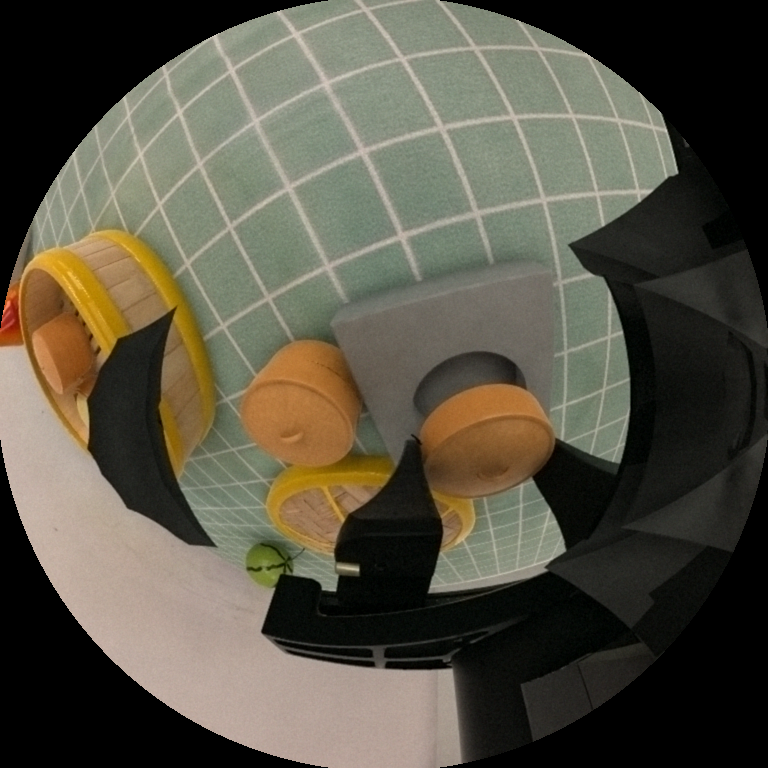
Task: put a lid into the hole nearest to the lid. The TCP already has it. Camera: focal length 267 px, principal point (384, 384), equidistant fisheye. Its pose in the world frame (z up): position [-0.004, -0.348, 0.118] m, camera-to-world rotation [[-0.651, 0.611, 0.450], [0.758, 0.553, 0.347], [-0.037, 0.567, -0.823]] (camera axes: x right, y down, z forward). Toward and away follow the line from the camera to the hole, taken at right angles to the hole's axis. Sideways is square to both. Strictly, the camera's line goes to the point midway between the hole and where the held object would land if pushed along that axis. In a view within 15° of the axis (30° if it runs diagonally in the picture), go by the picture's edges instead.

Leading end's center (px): (482, 435)
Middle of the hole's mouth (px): (471, 404)
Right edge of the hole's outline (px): (526, 383)
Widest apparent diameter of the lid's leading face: 127 px
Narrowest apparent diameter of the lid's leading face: 81 px
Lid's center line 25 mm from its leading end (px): (495, 478)
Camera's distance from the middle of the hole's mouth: 14.2 cm
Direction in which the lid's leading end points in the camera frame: [0.02, -0.61, 0.80]
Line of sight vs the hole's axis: 41.8°
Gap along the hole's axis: 19.1 mm
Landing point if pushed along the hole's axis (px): (474, 409)
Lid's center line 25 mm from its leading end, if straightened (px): (495, 477)
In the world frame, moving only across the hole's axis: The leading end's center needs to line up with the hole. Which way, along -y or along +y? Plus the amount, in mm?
-y, 3.7 mm
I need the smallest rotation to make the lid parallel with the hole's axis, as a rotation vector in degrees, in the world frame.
[3, -1, 0]
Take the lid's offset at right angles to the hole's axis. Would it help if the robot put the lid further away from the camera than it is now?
No
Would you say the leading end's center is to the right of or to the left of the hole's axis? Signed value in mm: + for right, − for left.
0.4
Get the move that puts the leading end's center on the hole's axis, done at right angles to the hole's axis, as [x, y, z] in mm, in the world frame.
[-1.1, -3.7, 0.0]
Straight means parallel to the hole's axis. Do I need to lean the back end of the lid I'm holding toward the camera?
Yes.
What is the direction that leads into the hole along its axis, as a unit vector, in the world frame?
[0.00, 0.00, -1.00]
